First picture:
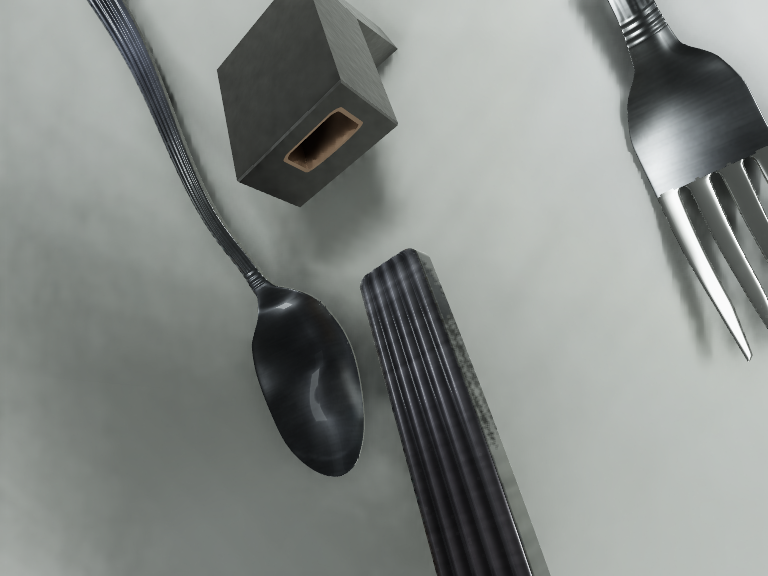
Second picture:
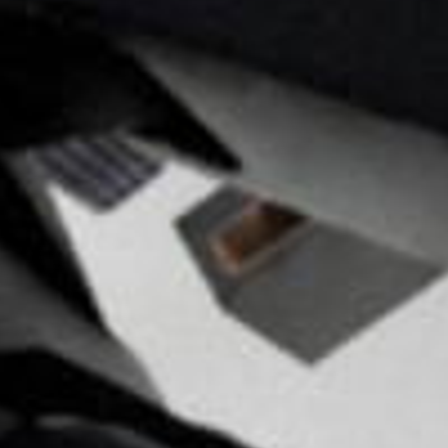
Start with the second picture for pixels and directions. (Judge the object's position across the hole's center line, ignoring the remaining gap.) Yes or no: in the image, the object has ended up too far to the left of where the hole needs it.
Yes
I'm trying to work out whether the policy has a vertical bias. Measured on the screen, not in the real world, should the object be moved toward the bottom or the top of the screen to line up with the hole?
Top
